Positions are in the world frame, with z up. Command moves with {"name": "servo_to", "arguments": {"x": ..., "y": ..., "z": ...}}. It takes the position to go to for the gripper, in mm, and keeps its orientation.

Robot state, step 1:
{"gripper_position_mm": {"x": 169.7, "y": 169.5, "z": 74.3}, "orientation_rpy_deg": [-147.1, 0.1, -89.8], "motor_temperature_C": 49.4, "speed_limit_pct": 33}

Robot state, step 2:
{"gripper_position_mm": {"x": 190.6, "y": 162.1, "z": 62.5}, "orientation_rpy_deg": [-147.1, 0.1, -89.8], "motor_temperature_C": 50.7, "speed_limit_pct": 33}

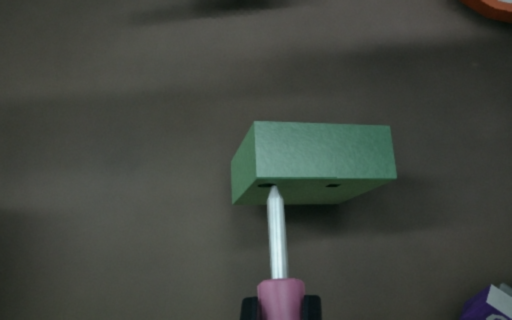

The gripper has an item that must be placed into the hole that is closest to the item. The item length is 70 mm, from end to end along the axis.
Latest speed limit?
33%
